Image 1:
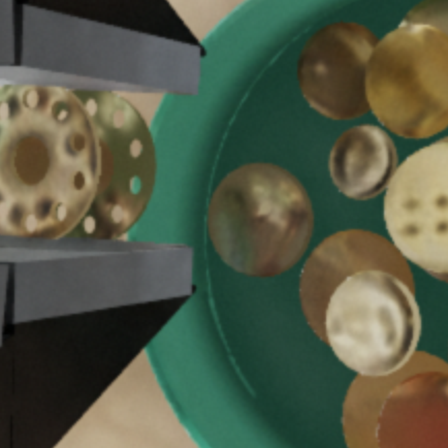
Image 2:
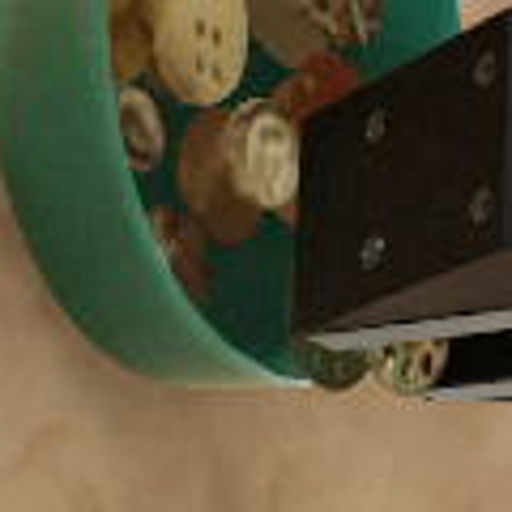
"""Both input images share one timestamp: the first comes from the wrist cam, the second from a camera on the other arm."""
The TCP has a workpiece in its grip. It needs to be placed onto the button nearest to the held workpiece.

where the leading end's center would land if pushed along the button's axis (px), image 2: (132, 319)
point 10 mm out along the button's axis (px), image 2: (236, 270)
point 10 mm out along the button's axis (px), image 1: (222, 221)
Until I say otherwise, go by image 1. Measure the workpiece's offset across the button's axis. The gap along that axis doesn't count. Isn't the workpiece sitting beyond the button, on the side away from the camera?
Yes
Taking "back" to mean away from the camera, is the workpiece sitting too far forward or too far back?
too far back
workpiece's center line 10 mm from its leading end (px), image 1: (37, 164)
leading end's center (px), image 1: (92, 166)
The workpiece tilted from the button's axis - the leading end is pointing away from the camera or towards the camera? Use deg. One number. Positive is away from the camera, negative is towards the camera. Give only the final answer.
-4
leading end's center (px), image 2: (333, 306)
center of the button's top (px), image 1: (256, 220)
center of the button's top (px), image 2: (172, 275)
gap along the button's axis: 30.0 mm
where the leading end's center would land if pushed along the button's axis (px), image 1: (212, 171)
